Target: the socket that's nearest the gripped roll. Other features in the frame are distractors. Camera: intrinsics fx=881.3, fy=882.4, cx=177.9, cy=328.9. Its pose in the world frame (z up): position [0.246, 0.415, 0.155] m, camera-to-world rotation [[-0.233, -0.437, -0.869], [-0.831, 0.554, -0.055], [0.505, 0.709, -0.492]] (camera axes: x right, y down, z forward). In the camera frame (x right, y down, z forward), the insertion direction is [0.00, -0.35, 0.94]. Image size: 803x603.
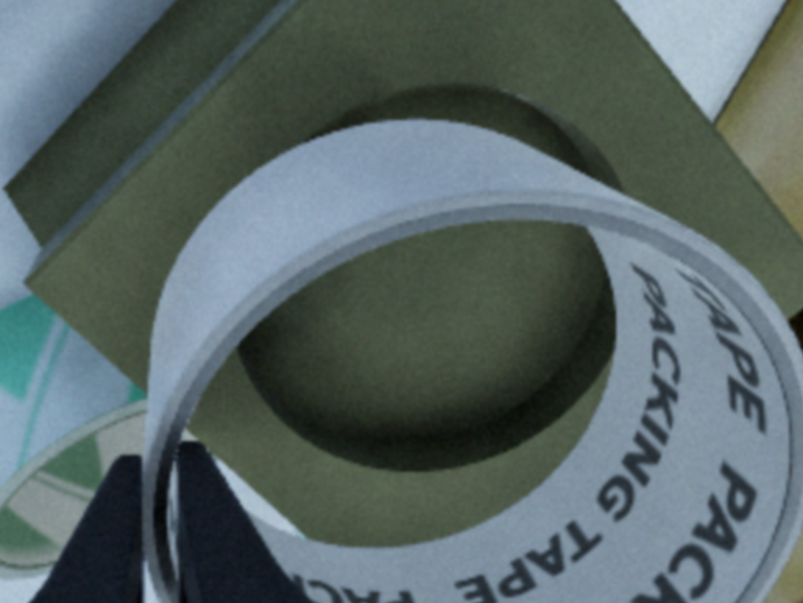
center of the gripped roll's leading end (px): (390,363)
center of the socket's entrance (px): (432,293)
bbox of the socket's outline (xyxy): [230, 84, 637, 472]
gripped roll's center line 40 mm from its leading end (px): (459,491)
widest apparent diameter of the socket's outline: 419 px
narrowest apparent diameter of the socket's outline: 374 px
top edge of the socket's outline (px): (454,83)
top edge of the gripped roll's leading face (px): (415,118)
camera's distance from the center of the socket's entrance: 19.1 cm
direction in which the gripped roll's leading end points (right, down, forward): [0.00, -0.38, 0.92]
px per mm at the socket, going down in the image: 4.6
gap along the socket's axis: 33.6 mm
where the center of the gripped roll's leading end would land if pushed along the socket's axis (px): (354,301)
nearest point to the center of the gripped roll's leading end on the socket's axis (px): (484,354)
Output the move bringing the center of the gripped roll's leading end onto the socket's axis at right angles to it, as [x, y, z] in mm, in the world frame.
[-2.5, -14.2, 7.3]
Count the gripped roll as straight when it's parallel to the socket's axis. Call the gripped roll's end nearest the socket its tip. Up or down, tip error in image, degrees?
Up 2.0°
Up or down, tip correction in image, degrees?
Down 2.0°
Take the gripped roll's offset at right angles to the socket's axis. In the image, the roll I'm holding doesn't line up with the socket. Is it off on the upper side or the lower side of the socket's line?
lower
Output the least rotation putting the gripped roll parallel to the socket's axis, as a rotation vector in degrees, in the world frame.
[0, 2, -1]
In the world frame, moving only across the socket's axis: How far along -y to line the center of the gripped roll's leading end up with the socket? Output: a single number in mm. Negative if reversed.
14.2
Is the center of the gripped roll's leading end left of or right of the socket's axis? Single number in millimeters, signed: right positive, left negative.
-16.0
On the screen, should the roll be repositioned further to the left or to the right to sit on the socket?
It should be repositioned further to the right.
